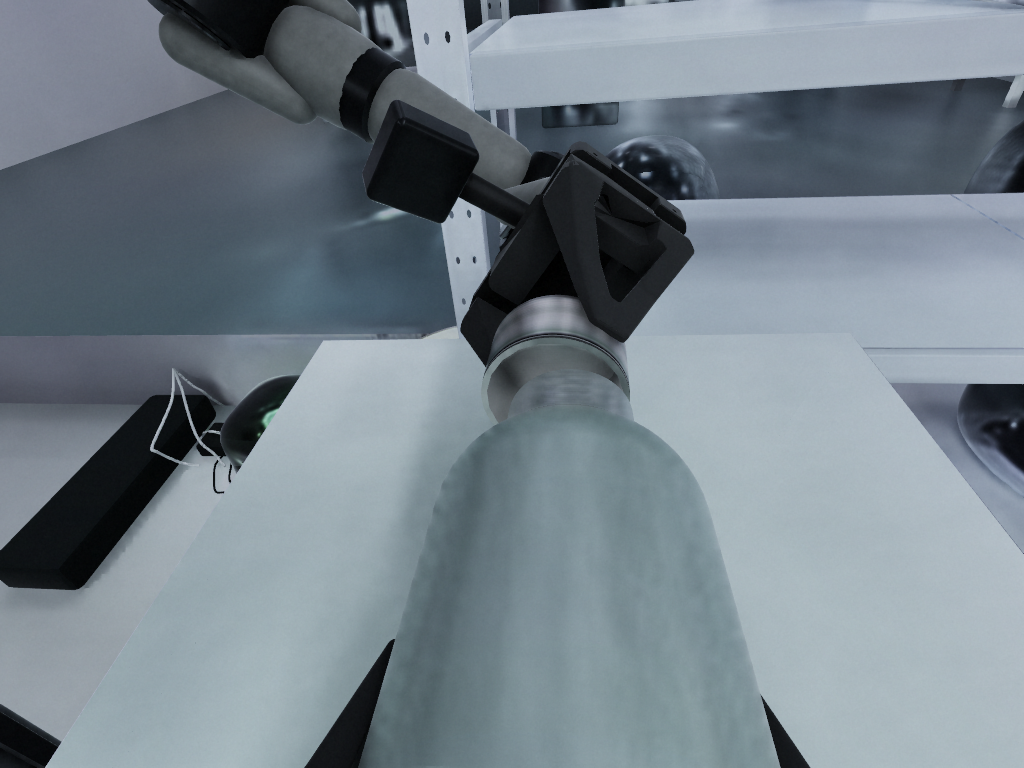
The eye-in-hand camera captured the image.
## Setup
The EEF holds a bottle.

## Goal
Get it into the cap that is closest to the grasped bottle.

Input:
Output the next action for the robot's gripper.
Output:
Tilt the bottle's tail end 4° away from the viewer, pivoting on its leading end. Move the bottle 5.8 mm to the left and 3.3 mm toward the viewer. Then guide it straight in.
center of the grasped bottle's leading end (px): [569, 421]
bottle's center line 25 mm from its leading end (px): [569, 473]
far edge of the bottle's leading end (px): [566, 467]
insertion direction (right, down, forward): [0.12, -0.62, 0.78]
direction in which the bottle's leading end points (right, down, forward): [0.10, -0.56, 0.82]
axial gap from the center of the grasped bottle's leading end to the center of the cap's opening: 6.9 mm
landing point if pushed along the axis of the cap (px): [570, 407]
